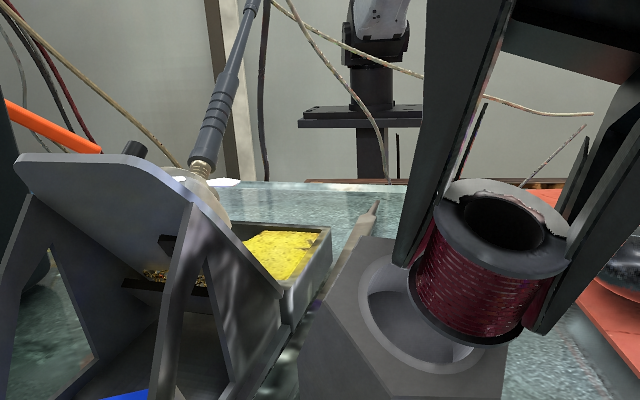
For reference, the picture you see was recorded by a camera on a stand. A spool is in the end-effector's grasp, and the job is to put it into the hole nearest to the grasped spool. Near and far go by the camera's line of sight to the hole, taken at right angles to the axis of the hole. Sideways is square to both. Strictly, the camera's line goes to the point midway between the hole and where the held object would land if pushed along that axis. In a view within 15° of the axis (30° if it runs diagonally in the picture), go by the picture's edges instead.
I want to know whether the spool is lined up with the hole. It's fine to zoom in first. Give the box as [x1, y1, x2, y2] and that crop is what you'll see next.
[260, 70, 590, 400]
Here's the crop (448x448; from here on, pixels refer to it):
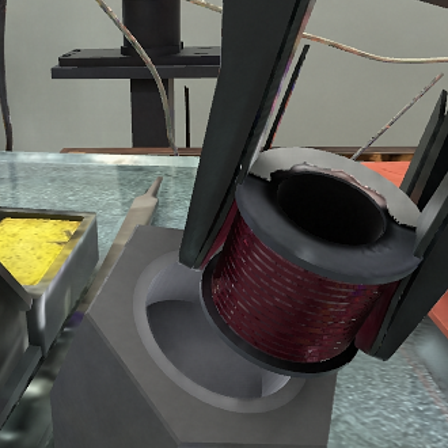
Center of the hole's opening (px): [221, 322]
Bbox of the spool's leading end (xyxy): [199, 247, 360, 378]
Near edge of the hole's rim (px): [180, 372]
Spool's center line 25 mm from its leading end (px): [328, 210]
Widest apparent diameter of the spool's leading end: 172 px
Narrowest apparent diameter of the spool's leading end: 114 px
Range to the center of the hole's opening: 12.8 cm
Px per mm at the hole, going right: 5.3
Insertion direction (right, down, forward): [-0.24, 0.70, 0.67]
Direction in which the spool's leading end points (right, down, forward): [-0.12, 0.76, 0.63]
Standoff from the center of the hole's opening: 9.4 mm
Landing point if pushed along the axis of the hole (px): [256, 332]
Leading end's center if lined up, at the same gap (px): [241, 295]
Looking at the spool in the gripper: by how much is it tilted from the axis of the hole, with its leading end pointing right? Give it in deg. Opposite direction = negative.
8.0
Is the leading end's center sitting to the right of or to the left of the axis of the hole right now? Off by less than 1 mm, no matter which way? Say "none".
Right
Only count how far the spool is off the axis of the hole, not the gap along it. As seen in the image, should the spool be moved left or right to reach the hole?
Left
